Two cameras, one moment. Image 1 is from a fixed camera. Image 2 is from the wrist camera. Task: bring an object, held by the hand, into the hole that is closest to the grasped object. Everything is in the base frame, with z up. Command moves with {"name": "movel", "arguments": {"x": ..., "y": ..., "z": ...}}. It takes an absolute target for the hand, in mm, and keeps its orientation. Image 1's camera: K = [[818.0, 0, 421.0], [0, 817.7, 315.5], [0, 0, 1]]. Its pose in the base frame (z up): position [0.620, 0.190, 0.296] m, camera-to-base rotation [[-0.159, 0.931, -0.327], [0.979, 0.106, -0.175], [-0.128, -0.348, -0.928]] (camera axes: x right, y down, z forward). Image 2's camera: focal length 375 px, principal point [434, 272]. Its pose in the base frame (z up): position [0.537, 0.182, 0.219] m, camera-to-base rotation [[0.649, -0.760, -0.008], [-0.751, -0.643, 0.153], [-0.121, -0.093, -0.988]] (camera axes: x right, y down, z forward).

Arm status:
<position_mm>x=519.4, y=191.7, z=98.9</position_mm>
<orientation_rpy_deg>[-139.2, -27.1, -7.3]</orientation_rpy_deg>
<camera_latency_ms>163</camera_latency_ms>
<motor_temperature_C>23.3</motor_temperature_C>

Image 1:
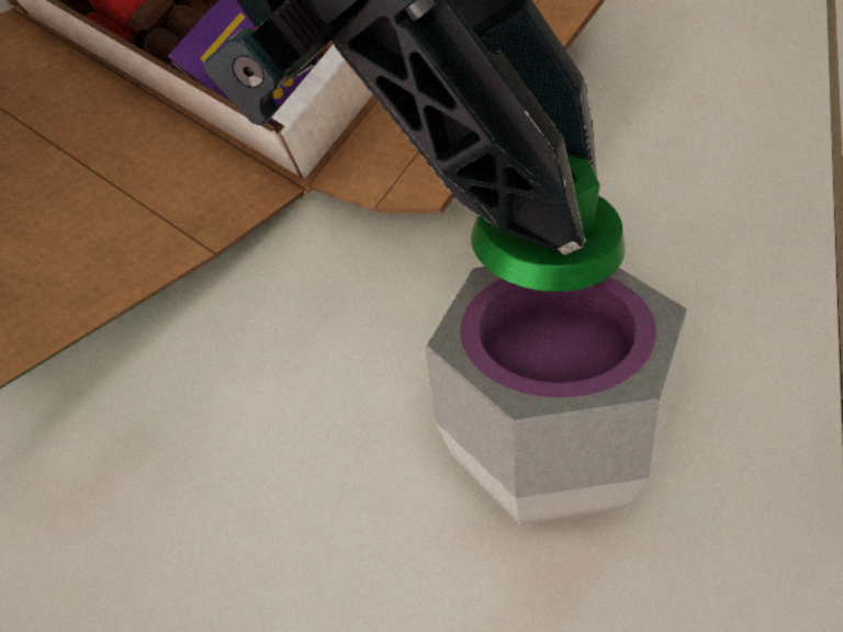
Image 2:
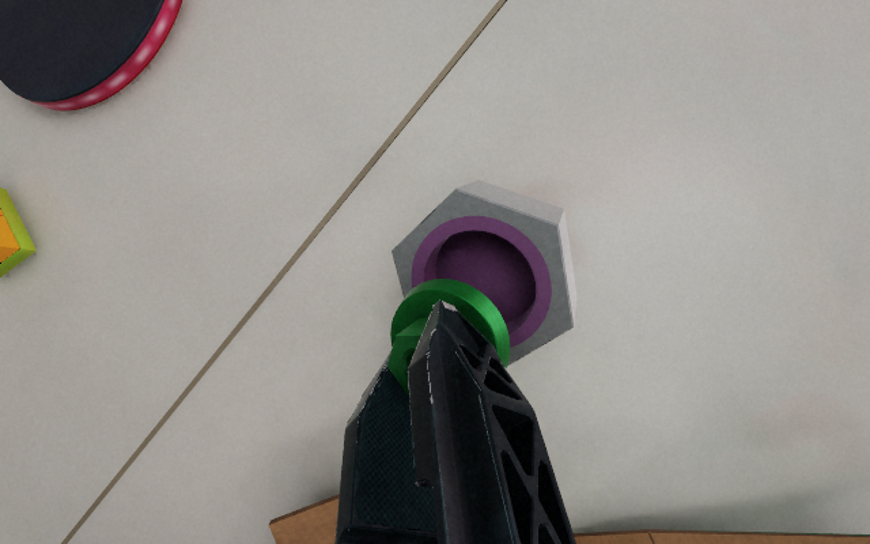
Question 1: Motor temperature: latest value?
23.3 C
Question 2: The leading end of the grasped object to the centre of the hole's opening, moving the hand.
{"name": "movel", "arguments": {"x": 538.8, "y": 196.5, "z": 85.9}}
